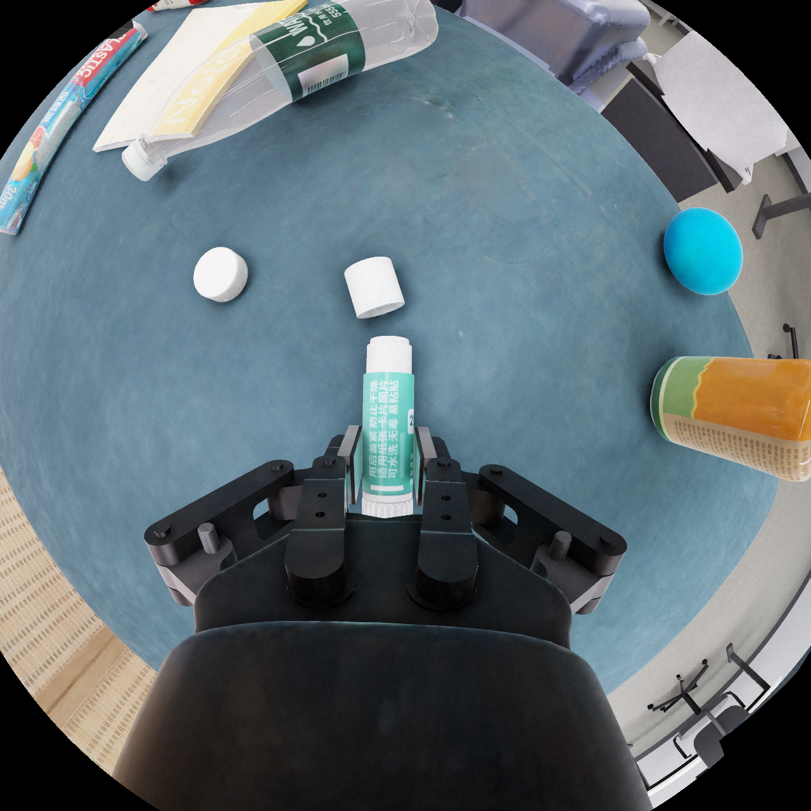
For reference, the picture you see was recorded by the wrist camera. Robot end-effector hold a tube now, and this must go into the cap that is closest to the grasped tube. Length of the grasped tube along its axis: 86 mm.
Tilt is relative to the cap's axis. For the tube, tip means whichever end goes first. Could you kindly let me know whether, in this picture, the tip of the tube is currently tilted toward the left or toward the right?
The tip is tilted toward the right.

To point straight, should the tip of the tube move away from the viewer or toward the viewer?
toward

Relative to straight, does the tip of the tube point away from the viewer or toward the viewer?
away

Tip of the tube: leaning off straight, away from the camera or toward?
Away
